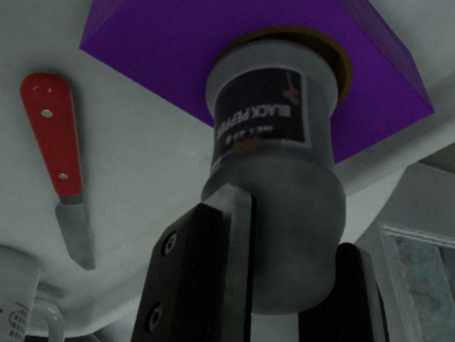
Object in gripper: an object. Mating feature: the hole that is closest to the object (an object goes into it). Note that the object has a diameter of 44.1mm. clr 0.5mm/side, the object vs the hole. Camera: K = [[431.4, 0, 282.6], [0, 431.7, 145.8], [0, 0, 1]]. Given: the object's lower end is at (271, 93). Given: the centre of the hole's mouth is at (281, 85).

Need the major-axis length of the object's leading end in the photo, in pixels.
131

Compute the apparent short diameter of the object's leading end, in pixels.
100

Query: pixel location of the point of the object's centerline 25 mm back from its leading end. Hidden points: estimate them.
(272, 148)

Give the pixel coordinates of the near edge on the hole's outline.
(275, 32)

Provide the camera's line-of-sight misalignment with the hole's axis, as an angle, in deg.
45

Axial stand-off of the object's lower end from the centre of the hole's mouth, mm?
4 mm

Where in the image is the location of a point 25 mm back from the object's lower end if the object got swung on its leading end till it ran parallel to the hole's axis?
(278, 152)

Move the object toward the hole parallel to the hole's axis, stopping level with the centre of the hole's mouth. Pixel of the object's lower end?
(270, 84)

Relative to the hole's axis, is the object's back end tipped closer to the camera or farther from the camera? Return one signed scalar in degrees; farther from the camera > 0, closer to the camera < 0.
-6

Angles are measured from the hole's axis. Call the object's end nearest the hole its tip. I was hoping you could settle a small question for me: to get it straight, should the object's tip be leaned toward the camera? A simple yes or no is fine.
Yes

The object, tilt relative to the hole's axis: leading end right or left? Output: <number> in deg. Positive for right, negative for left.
4

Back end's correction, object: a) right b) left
a

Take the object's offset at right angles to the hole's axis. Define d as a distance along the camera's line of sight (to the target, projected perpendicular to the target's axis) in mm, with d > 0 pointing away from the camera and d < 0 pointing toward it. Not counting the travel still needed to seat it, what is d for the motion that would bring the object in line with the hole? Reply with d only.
1

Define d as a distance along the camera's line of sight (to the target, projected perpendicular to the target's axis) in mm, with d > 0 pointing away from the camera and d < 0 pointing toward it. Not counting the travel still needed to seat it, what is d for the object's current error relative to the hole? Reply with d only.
-1
